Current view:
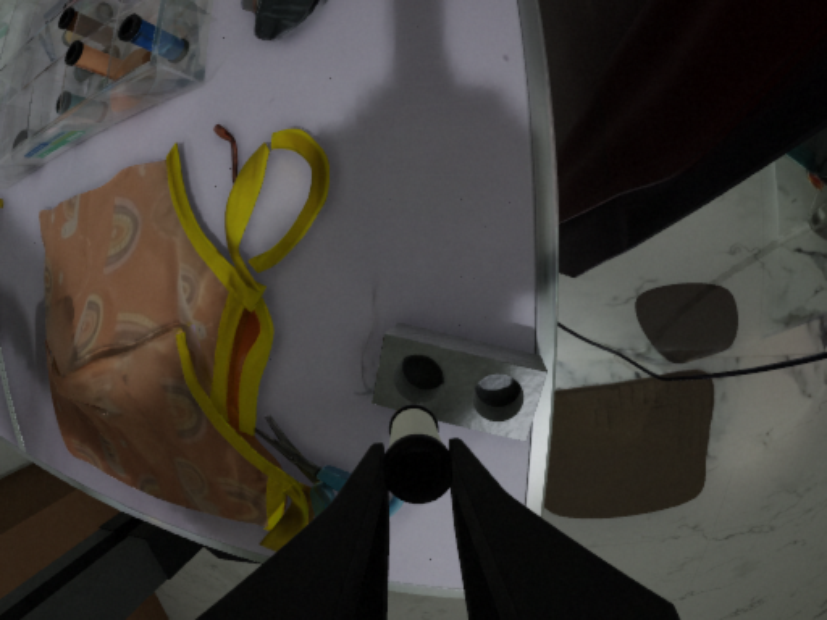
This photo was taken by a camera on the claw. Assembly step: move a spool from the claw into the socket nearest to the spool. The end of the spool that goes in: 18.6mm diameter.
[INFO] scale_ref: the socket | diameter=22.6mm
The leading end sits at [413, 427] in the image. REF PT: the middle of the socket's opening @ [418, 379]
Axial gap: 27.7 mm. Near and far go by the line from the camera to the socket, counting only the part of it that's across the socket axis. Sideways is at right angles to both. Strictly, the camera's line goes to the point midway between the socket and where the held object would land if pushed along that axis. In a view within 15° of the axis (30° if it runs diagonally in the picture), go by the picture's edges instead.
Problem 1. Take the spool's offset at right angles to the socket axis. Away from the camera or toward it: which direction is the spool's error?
Away from the camera.
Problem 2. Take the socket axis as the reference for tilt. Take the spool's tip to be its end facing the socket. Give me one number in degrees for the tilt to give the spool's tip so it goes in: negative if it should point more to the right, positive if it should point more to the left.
-4°
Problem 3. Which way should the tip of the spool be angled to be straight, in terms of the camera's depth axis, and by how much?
Toward the camera, 16°
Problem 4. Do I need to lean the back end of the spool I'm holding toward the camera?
No.
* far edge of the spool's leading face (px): [402, 447]
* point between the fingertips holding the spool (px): [417, 457]
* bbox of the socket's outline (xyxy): [393, 354, 443, 402]
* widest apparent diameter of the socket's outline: 51 px
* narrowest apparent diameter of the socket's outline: 47 px
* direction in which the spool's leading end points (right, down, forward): [0.01, 0.07, 1.00]
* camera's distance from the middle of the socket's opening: 18.0 cm
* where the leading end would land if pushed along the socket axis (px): [425, 401]
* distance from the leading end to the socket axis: 10.9 mm
